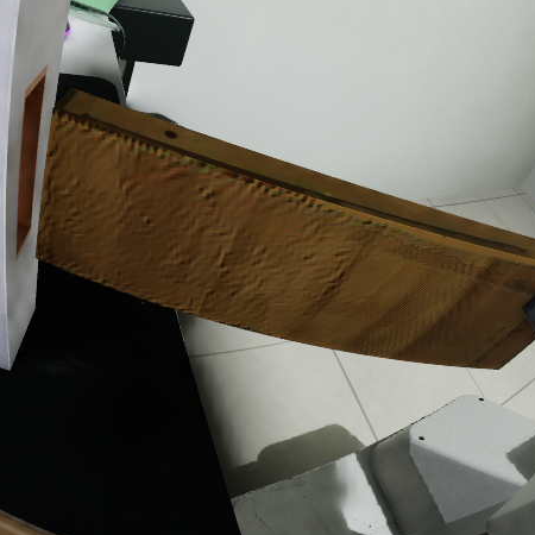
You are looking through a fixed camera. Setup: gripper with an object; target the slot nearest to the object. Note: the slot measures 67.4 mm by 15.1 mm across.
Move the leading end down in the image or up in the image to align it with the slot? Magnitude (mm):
0 mm
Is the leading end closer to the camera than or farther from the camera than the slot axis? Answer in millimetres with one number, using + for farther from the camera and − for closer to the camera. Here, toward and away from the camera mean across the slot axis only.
0
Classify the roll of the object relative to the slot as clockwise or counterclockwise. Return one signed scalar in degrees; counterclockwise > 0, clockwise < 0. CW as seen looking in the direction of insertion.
0
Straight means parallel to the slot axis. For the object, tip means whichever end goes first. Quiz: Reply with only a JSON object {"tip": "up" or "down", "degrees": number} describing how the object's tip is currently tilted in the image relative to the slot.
{"tip": "up", "degrees": 4}
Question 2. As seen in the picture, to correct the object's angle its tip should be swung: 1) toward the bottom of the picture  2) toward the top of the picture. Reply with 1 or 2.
1
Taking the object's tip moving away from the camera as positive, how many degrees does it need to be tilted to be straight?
-3°
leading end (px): (49, 182)
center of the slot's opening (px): (27, 175)
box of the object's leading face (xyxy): [34, 86, 71, 258]
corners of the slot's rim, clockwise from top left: (45, 73), (30, 227), (16, 256), (25, 98)
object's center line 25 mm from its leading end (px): (123, 211)
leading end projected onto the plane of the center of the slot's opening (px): (27, 175)
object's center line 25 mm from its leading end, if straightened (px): (125, 205)
